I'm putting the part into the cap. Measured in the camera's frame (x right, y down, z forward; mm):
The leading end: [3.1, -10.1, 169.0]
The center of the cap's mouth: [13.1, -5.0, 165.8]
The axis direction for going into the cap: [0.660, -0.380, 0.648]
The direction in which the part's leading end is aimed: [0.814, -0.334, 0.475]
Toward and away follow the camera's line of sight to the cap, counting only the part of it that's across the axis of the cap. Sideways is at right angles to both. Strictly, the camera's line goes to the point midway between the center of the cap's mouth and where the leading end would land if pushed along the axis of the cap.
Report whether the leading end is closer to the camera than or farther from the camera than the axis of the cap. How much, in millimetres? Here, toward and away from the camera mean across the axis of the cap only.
6.5 mm farther

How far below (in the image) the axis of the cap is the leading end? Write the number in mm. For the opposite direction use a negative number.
-9.3

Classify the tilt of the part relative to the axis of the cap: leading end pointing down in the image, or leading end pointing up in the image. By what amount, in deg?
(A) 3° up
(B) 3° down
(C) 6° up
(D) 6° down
D

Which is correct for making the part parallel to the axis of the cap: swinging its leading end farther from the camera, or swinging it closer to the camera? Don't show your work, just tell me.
farther
